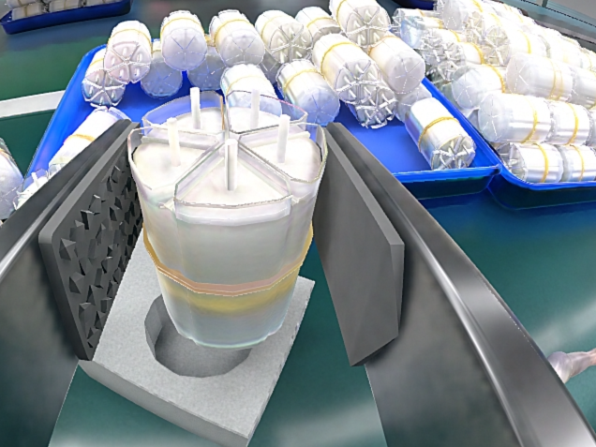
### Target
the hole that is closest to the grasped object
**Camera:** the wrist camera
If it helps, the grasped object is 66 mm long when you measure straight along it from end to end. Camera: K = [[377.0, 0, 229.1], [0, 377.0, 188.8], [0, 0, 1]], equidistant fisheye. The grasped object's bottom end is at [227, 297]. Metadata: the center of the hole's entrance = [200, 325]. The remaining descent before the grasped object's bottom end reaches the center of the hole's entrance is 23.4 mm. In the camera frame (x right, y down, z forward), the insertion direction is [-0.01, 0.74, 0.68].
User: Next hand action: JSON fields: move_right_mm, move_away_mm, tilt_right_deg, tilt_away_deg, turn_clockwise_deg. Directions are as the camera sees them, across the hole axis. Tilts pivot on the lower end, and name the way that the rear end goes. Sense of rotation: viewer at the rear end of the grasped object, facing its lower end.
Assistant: {"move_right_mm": -9.4, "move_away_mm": 2.9, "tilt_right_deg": 0, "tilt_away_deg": -1, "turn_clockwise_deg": 0}

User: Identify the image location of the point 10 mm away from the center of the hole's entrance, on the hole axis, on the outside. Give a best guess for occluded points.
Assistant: [199, 312]

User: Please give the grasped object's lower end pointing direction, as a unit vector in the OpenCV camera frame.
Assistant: [0.00, 0.74, 0.67]

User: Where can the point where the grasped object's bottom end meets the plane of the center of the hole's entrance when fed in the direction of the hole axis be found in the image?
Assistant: [227, 330]

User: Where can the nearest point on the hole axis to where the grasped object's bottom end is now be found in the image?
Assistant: [196, 291]
